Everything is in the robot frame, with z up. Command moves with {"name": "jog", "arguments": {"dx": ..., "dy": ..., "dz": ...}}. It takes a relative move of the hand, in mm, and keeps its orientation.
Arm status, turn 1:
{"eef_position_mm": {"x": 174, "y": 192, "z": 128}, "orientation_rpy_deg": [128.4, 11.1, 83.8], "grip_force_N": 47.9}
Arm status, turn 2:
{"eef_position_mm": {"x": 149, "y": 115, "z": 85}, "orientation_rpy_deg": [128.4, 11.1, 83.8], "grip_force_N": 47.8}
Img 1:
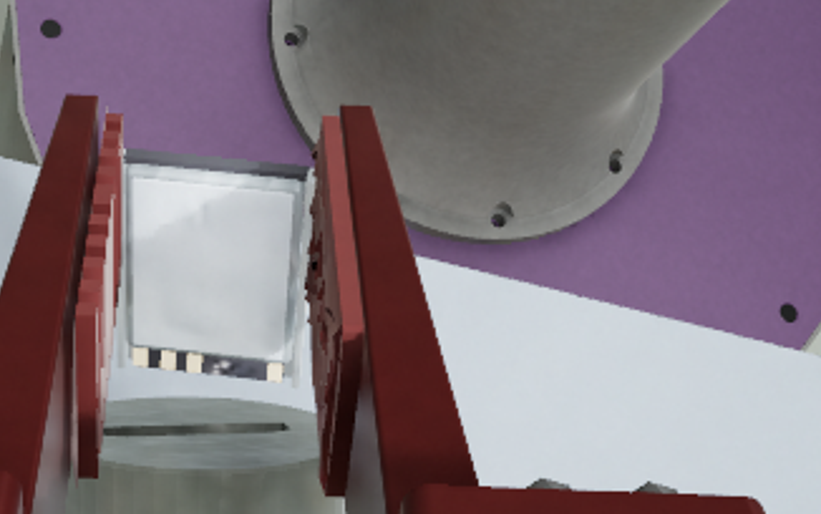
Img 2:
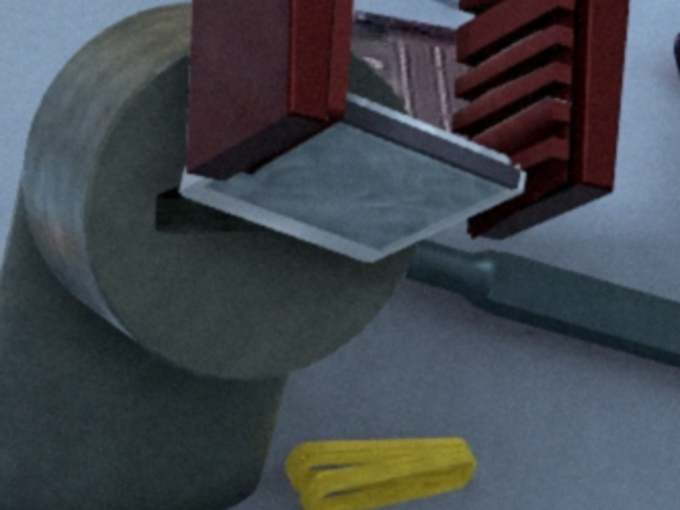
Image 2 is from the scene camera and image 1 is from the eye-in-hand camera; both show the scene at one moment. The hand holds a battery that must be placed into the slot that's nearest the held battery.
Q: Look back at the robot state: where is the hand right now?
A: {"x": 149, "y": 115, "z": 85}
